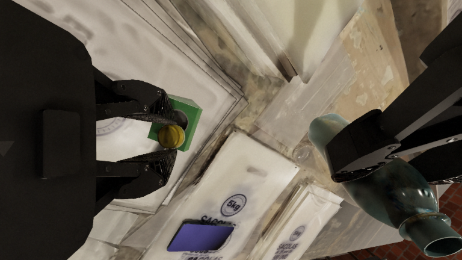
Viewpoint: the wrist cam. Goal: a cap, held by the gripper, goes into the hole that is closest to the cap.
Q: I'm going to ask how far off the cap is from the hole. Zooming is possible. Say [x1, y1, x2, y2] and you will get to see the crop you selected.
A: [120, 80, 220, 180]
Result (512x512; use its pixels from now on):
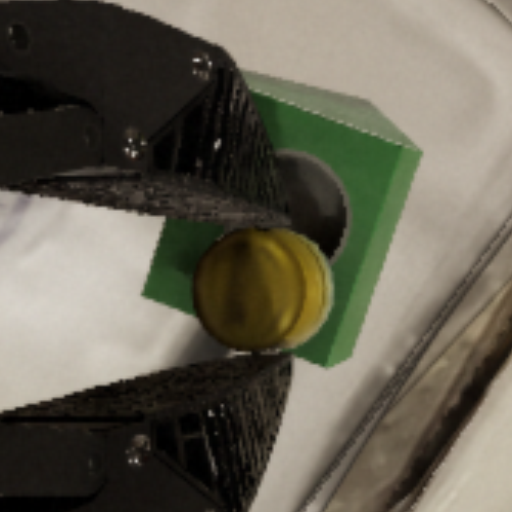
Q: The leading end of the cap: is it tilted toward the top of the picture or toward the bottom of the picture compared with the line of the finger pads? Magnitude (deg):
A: down, 1 deg
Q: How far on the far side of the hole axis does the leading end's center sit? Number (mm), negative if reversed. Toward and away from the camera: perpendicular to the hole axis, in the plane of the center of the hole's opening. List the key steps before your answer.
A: Leading end at (276, 289), hole at (286, 216)
Gap along the axis ≈ 3.3 mm
Pushed straight in, it lands at (282, 288)
Its miss has a component of 13.2 px further from the camera
Scale that way ≈ 4.07 px/mm
Offset = 13.2 / 4.07 = 3.2 mm
=> +3.2
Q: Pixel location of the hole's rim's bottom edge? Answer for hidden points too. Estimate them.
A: (294, 277)
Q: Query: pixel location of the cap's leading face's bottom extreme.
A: (281, 350)
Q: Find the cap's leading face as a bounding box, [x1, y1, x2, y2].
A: [219, 228, 334, 350]
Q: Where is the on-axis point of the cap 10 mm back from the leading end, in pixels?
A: (255, 289)
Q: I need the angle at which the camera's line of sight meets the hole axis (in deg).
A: 23 deg
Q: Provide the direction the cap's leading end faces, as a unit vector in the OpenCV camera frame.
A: [0.12, 0.03, 0.99]
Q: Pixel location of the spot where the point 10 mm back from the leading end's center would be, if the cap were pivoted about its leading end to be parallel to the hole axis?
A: (257, 293)
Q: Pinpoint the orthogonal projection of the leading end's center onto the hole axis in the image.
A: (280, 216)
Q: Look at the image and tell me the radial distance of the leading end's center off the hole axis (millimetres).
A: 17.0 mm
